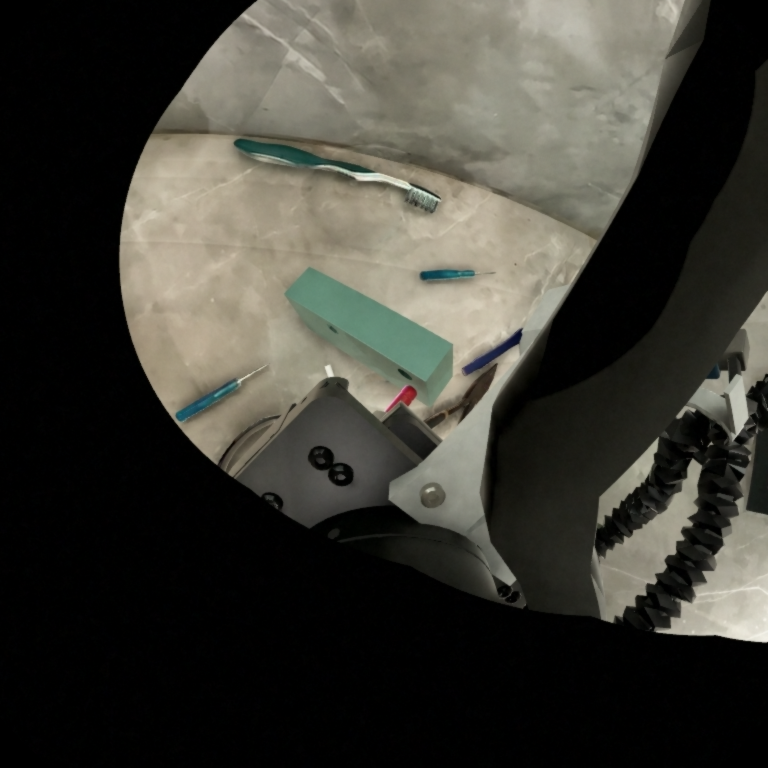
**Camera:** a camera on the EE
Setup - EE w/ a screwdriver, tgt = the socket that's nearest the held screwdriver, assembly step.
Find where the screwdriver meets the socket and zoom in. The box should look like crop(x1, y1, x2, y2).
crop(370, 330, 470, 430)
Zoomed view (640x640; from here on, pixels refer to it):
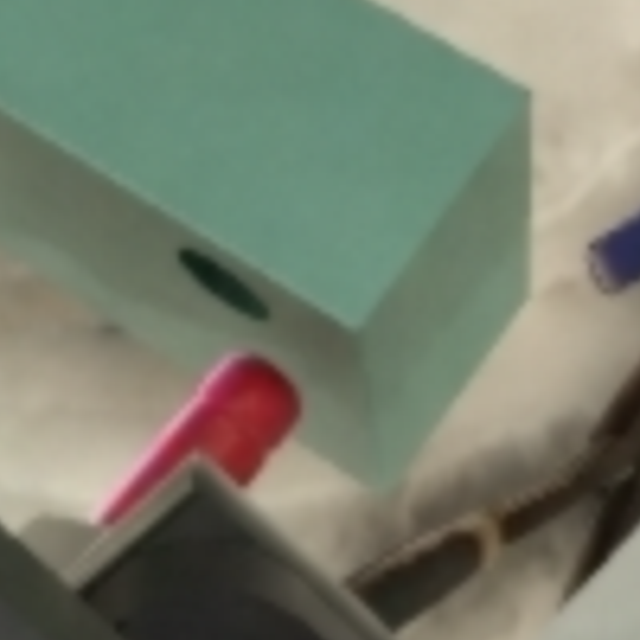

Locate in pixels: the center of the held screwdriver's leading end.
(278, 369)

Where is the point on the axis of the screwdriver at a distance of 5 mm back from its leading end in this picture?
(241, 415)

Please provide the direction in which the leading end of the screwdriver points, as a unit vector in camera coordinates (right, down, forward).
[0.63, -0.76, 0.12]

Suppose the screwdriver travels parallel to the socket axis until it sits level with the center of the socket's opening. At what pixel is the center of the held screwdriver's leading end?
(303, 336)

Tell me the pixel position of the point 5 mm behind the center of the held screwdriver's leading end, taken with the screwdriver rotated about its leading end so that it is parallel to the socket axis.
(243, 416)

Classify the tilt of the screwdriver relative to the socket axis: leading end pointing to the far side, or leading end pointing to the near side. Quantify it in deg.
near side, 4.0 degrees

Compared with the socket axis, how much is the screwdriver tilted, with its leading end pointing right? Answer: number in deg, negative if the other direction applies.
2.3
